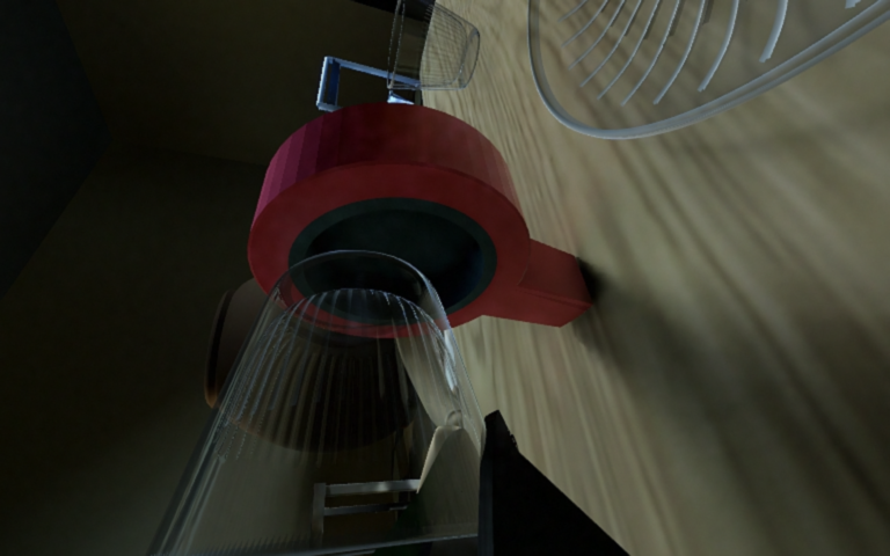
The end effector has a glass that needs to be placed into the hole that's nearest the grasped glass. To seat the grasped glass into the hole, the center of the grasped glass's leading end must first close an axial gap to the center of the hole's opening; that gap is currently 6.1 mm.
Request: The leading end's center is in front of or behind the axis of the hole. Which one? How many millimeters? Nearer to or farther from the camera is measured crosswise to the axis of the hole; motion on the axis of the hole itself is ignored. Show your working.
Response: Leading end at (357, 295), hole at (396, 274)
Gap along the axis ≈ 6.1 mm
Pushed straight in, it lands at (357, 282)
Its miss has a component of 7.8 px away from the viewer
Scale that way ≈ 1.58 px/mm
Offset = 7.8 / 1.58 = 4.9 mm
Answer: behind, 4.9 mm

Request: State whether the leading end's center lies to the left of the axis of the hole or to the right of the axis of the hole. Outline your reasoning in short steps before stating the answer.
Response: Leading end at (357, 295), hole at (396, 274)
Gap along the axis ≈ 6.1 mm
Pushed straight in, it lands at (357, 282)
Its miss has a component of 38.5 px to the left
Scale that way ≈ 2.68 px/mm
Offset = 38.5 / 2.68 = 14.4 mm
Answer: left

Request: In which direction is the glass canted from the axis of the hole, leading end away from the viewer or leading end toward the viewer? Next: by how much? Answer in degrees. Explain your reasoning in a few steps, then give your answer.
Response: Leading end at (357, 295)
50 mm back along its center line: (353, 437)
If it were straight, that would be at (351, 436)
The difference has a component of 1.2 px away from the viewer
At about 0.94 px/mm, that's 1.2 / 0.94 = 1.3 mm
Its rear end leans asin(1.3 / 50) = 1° that way, so its leading end points toward the viewer
Answer: toward, 1 degree

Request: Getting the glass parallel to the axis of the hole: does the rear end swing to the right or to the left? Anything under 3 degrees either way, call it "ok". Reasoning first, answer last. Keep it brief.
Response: Leading end at (357, 295)
50 mm back along its center line: (353, 437)
If it were straight, that would be at (351, 436)
The difference has a component of 1.4 px to the right
At about 3.48 px/mm, that's 1.4 / 3.48 = 0.4 mm
Its rear end leans asin(0.4 / 50) = 0° that way
Answer: ok
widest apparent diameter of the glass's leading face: 155 px
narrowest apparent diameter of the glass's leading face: 83 px
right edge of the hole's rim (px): (481, 275)
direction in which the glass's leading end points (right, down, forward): [-0.10, -0.81, 0.57]
